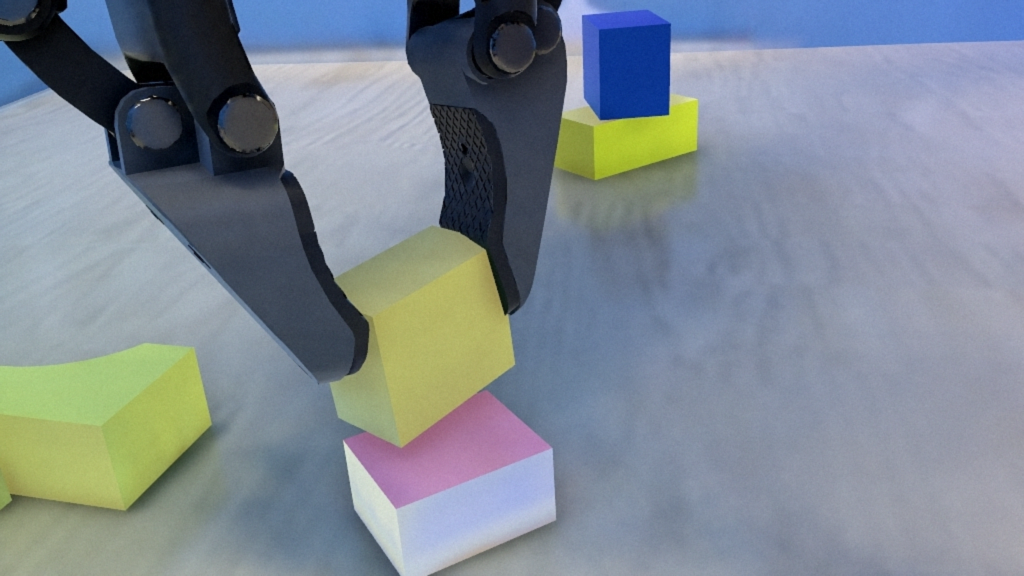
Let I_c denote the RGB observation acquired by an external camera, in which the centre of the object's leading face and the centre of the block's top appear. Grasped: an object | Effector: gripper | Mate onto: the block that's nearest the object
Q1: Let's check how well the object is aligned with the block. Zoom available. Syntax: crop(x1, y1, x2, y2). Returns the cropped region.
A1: crop(270, 206, 640, 576)
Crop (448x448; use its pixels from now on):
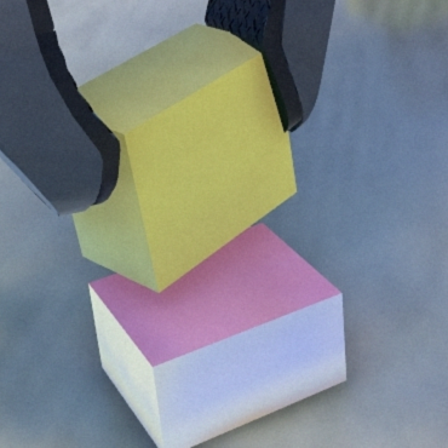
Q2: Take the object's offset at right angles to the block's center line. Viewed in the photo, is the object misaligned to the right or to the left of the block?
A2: Left
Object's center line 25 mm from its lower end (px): [165, 79]
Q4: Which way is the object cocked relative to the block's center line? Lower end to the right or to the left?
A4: Right
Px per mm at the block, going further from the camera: 3.9
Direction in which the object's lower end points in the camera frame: [0.12, 0.88, 0.46]
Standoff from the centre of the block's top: 3.6 mm
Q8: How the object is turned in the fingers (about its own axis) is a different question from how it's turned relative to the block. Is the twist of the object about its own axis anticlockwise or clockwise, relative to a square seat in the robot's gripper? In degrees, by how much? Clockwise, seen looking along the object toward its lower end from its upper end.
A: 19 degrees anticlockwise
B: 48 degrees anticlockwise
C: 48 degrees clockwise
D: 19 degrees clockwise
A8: A
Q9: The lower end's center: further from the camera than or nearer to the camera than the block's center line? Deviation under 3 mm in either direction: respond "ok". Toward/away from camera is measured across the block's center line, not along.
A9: Further
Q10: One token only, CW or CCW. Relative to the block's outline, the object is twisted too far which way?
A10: CCW
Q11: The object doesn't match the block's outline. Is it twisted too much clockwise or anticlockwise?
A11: anticlockwise
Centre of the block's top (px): [212, 287]
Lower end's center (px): [192, 223]
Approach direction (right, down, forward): [0.06, 0.91, 0.42]
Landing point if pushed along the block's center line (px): [194, 243]
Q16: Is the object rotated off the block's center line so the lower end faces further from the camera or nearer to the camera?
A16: Further
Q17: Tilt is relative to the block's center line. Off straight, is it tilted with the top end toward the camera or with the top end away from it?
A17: Top toward
